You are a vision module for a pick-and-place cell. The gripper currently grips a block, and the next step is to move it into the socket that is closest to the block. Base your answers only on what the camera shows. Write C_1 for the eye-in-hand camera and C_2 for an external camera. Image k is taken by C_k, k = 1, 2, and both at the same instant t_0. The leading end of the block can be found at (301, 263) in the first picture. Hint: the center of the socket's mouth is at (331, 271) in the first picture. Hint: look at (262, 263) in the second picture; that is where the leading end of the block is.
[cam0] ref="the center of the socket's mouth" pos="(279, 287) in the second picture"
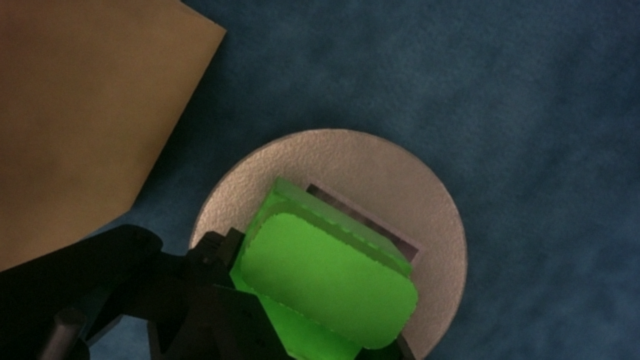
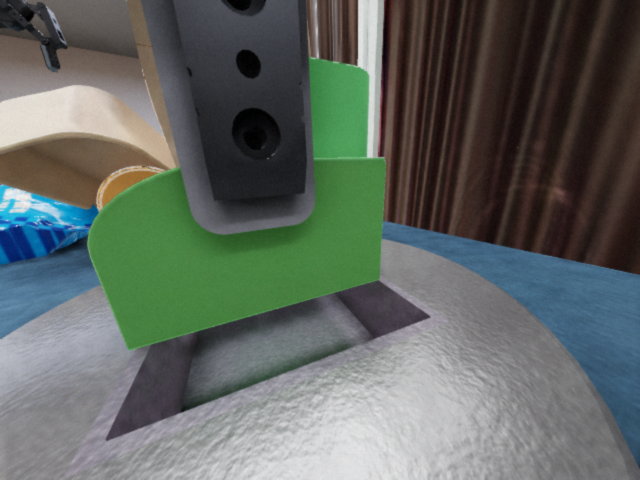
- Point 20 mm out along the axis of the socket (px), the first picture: (335, 288)
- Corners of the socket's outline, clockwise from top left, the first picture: (310, 182), (419, 249), (349, 352), (241, 292)
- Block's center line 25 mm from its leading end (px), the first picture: (303, 285)
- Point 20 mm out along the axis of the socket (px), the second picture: (272, 229)
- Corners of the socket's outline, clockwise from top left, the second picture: (187, 269), (327, 244), (431, 317), (103, 442)
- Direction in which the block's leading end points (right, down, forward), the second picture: [0.04, 0.95, 0.31]
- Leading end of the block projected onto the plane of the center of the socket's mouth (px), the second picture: (263, 271)
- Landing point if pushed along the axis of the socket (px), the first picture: (301, 261)
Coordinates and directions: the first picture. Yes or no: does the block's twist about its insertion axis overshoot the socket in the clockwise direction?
No
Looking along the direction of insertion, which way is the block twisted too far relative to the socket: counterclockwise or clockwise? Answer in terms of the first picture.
counterclockwise
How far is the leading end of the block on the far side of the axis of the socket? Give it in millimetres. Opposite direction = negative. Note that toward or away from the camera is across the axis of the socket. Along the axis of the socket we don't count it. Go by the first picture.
-7.5
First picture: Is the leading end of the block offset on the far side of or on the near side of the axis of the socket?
Near side
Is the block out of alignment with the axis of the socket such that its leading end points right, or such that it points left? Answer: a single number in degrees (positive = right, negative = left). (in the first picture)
-1
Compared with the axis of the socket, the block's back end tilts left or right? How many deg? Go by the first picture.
1 degree right
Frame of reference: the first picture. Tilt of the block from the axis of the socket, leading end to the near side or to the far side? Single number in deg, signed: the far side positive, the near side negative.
0
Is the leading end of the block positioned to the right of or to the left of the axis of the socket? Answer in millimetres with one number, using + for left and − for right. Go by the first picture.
13.4
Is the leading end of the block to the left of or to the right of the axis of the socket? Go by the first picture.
Left
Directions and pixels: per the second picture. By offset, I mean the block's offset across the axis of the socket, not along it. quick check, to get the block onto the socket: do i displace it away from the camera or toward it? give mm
toward the camera, 14.6 mm
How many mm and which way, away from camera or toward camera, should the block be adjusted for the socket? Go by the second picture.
14.6 mm toward the camera.
